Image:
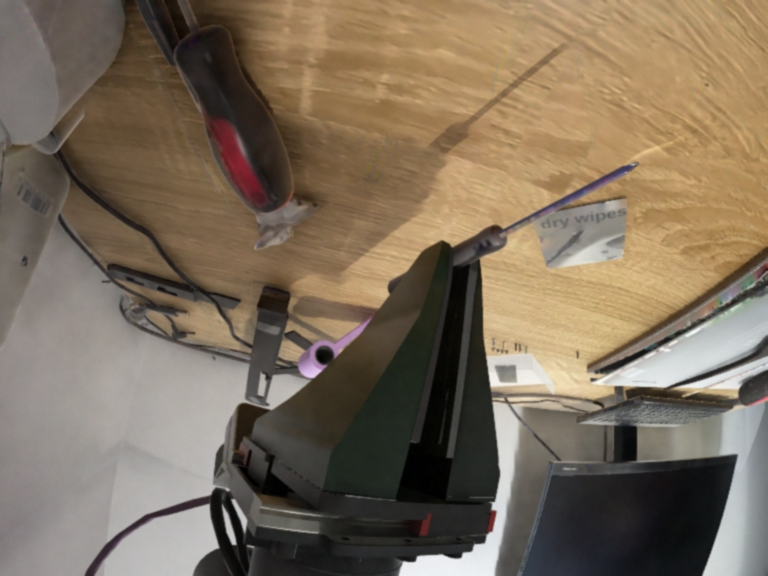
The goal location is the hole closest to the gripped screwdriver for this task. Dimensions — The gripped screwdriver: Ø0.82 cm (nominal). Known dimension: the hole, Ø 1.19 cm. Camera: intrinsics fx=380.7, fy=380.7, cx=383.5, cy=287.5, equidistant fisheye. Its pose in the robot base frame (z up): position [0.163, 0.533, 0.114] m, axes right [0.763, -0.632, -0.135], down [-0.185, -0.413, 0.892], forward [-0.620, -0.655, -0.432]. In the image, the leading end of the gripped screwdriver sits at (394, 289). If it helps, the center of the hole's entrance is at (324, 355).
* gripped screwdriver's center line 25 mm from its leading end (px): (433, 269)
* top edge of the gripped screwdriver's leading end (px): (395, 279)
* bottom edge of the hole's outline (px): (324, 363)
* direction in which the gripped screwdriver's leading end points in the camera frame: [-0.53, 0.28, 0.80]
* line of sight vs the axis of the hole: 19.5°
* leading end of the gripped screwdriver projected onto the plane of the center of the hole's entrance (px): (315, 351)
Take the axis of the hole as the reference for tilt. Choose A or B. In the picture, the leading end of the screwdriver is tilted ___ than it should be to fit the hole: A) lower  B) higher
B
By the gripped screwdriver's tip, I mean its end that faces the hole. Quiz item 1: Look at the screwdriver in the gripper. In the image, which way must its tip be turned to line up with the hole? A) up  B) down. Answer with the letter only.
B
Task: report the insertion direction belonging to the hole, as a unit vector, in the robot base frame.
[-0.90, -0.43, 0.00]
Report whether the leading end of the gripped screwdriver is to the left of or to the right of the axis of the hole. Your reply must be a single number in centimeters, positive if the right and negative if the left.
-0.7
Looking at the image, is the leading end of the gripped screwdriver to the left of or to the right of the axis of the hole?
left
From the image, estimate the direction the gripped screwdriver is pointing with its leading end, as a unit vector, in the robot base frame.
[-0.95, -0.30, -0.02]
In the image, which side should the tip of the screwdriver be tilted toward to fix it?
Right
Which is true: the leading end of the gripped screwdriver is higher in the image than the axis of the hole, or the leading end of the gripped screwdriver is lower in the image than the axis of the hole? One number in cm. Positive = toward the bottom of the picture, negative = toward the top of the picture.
-0.2
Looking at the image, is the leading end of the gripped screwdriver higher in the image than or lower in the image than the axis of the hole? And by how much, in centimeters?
higher, 0.2 cm
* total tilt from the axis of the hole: 7.9°
